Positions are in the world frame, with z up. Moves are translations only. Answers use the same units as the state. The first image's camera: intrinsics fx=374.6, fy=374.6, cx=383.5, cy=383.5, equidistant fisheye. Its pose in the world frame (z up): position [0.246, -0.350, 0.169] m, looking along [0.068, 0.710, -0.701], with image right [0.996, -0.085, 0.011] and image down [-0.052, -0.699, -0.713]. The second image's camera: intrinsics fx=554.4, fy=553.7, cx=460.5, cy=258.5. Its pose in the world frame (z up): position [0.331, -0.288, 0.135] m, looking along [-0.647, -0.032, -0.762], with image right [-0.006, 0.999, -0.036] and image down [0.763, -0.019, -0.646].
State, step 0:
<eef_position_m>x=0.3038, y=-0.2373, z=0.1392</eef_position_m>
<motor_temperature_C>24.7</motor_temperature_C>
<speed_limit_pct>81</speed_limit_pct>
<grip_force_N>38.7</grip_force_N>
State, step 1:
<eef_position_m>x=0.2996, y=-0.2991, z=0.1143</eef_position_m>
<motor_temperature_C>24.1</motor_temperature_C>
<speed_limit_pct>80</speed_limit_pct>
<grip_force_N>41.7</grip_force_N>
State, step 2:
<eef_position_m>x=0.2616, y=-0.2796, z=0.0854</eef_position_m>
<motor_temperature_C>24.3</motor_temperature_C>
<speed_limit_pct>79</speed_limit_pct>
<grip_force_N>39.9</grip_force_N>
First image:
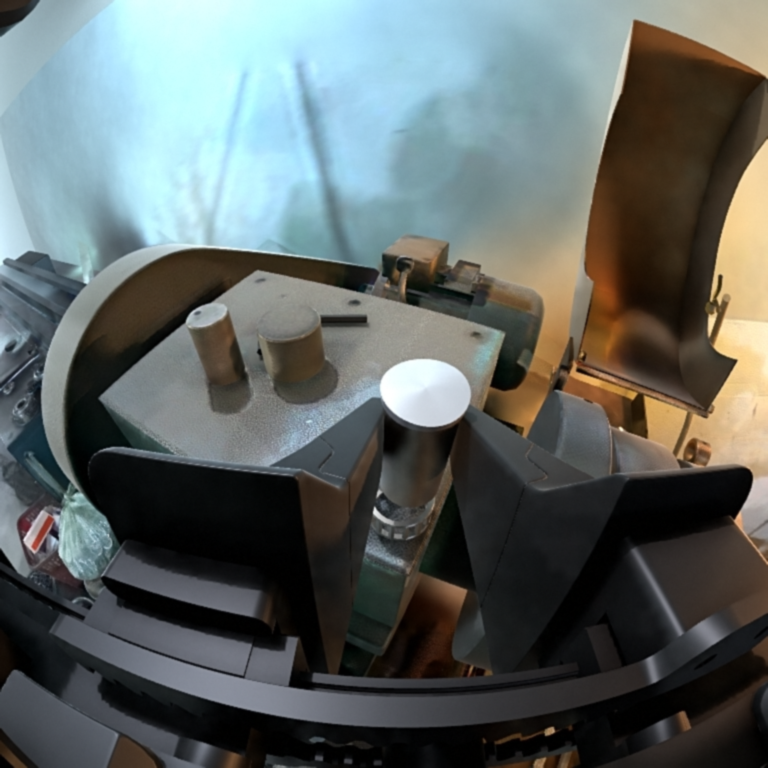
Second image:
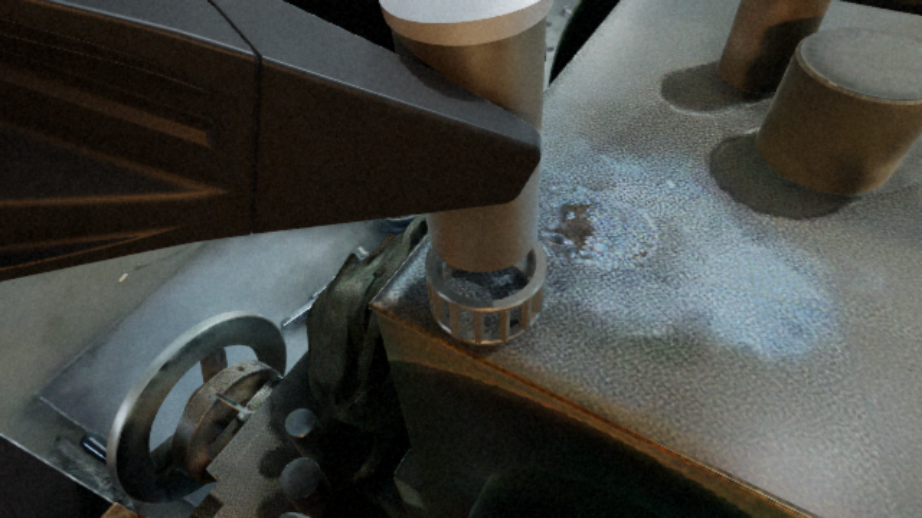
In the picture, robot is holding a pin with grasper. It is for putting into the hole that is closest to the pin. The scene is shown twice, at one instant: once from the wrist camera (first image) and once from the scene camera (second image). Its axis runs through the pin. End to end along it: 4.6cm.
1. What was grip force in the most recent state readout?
39.9 N

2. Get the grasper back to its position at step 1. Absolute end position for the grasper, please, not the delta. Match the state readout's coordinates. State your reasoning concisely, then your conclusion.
Now at x=0.2616, y=-0.2796, z=0.0854
Move by x=0.0380, y=-0.0195, z=0.0289
x: 0.2616 + 0.0380 = 0.2996
y: -0.2796 - 0.0195 = -0.2991
z: 0.0854 + 0.0289 = 0.1143
=> x=0.2996, y=-0.2991, z=0.1143

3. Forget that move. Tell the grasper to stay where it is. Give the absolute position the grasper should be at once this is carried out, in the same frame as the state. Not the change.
x=0.2616, y=-0.2796, z=0.0854

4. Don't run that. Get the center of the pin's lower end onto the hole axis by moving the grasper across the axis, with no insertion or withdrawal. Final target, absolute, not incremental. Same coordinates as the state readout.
x=0.2592, y=-0.2790, z=0.0854
